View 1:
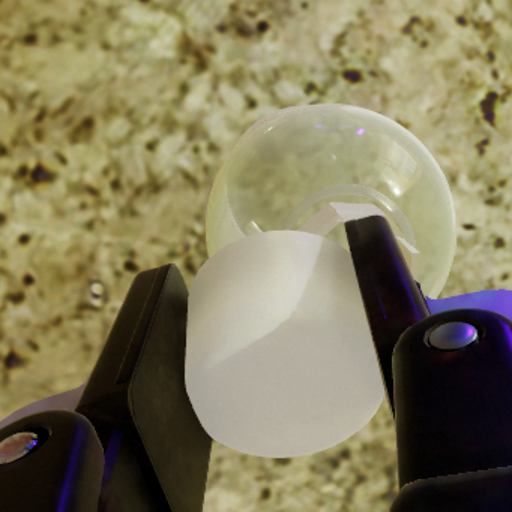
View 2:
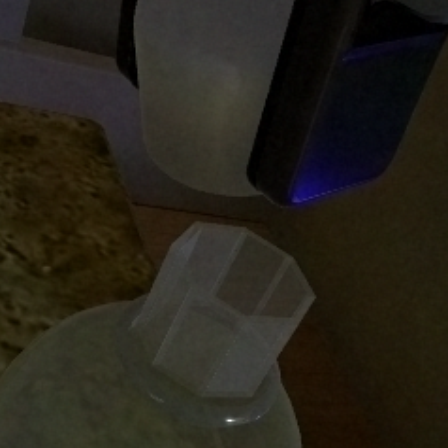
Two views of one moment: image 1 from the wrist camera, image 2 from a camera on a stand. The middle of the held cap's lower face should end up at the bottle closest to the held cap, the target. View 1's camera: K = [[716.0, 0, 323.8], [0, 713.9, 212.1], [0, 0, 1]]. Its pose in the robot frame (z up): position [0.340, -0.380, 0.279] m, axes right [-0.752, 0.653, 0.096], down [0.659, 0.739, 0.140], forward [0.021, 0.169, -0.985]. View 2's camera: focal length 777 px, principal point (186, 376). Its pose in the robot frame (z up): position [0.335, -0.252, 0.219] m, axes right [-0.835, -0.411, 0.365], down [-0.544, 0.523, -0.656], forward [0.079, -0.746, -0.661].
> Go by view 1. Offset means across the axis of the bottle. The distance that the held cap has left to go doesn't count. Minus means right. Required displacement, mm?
-14 mm

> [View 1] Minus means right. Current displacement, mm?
14 mm

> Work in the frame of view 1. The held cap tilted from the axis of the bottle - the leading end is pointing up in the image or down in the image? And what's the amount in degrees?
up, 26°

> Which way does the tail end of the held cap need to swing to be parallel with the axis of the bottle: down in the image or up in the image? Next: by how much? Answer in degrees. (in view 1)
up, 26°

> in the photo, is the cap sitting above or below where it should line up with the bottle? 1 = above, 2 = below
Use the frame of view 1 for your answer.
2

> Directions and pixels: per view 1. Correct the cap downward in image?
No
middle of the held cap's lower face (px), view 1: (280, 302)
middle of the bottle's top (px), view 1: (359, 274)
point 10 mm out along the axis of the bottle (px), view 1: (367, 288)
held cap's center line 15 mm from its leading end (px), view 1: (286, 375)
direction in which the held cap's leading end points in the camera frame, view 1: [-0.10, -0.56, 0.82]
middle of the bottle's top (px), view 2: (245, 271)
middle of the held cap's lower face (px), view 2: (241, 128)
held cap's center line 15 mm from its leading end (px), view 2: (242, 29)
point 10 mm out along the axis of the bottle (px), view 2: (276, 216)
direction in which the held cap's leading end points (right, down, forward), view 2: [0.05, 0.56, 0.83]
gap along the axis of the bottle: 14 mm
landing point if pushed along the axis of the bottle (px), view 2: (203, 207)
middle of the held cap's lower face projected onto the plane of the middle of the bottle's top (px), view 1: (277, 281)
